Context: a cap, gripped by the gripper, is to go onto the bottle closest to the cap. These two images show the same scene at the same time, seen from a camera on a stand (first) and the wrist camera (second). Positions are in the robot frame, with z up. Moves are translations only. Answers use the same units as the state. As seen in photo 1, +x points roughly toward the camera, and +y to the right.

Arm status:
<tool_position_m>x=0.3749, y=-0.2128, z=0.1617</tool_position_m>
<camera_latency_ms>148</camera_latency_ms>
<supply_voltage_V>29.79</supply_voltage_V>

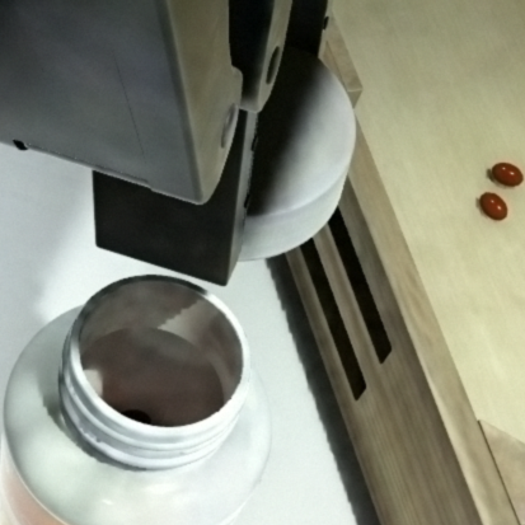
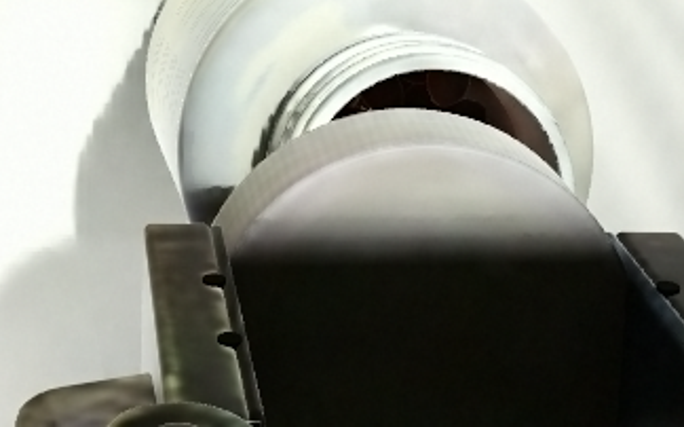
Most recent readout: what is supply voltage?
29.79 V
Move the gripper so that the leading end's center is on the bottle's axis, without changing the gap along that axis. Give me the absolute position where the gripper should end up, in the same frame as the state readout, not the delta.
x=0.3880, y=-0.2133, z=0.1617
